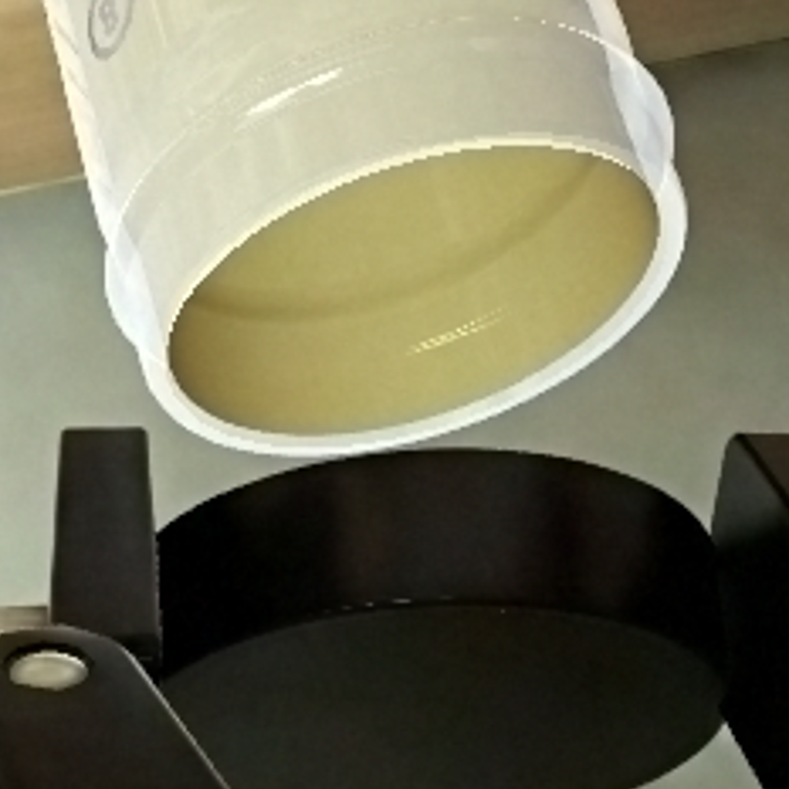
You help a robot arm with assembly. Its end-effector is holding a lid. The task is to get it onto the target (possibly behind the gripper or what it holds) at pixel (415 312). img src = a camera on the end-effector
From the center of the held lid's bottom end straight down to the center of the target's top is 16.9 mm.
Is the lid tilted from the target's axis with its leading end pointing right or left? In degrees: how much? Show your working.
Leading end at x=411, y=596
10 mm back along its center line: x=419, y=703
If it were straight, that would be at x=443, y=701
The difference has a component of 22.5 px left
At about 12.05 px/mm, that's 22.5 / 12.05 = 1.9 mm
Its back end leans asin(1.9 / 10) = 11° that way, so its leading end points right
So: Right, 11 deg
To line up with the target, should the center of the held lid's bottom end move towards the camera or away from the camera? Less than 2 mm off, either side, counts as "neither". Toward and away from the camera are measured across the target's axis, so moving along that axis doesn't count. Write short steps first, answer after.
Leading end at x=411, y=596, target at x=415, y=312
Gap along the axis ≈ 16.9 mm
Pushed straight on, it lands at x=360, y=429
Its miss has a component of 94.1 px away from the camera
Scale that way ≈ 5.66 px/mm
Offset = 94.1 / 5.66 = 16.6 mm
So: Towards
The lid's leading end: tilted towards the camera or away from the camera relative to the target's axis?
Away
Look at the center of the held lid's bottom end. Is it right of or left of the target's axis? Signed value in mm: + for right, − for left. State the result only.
-7.4
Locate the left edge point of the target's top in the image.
x=150, y=399
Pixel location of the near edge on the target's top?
x=373, y=155
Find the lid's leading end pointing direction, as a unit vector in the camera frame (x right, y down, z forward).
[0.00, -0.89, 0.45]
